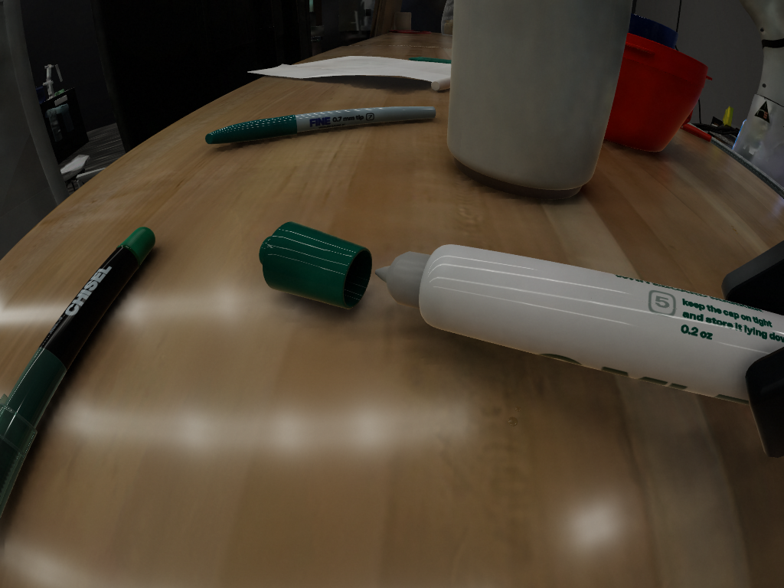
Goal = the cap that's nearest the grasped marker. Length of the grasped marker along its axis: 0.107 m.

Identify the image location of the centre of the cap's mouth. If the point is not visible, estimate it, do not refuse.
[358, 278]
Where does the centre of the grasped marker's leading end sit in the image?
[376, 271]
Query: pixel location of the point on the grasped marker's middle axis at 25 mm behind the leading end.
[480, 293]
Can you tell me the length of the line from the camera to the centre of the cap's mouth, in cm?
8.6 cm
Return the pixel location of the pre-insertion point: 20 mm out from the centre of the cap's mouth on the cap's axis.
[439, 303]
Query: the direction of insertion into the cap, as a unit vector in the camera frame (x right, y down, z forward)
[-0.91, -0.29, 0.29]
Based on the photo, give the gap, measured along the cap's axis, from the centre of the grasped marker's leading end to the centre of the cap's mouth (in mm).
4.1 mm
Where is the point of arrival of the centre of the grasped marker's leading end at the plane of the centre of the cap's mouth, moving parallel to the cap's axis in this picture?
[360, 267]
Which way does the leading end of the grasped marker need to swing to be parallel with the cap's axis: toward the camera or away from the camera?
Toward
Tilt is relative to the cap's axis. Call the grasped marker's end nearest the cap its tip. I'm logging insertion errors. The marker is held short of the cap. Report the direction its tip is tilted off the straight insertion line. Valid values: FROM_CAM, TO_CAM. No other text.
FROM_CAM
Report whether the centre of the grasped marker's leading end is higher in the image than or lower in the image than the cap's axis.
Higher
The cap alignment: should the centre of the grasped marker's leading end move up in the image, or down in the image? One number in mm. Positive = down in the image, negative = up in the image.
2.7
